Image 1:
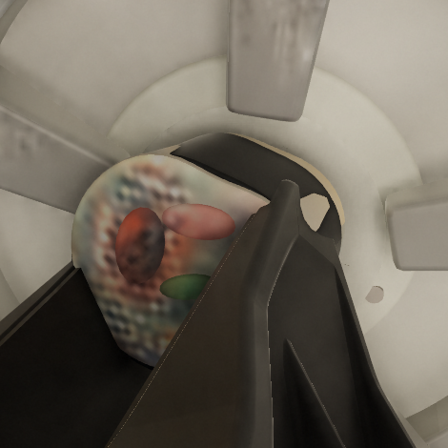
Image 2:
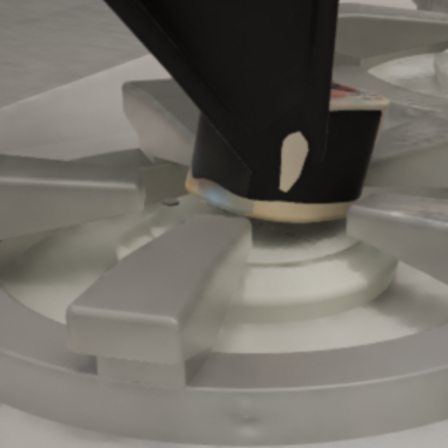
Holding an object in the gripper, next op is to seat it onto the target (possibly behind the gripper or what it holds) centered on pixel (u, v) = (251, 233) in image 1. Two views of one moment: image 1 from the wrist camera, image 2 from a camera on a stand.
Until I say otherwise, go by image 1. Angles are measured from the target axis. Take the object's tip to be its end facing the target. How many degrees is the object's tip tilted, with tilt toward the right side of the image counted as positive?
10°
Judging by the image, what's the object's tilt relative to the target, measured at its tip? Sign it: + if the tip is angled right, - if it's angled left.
10°
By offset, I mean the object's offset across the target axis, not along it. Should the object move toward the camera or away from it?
away
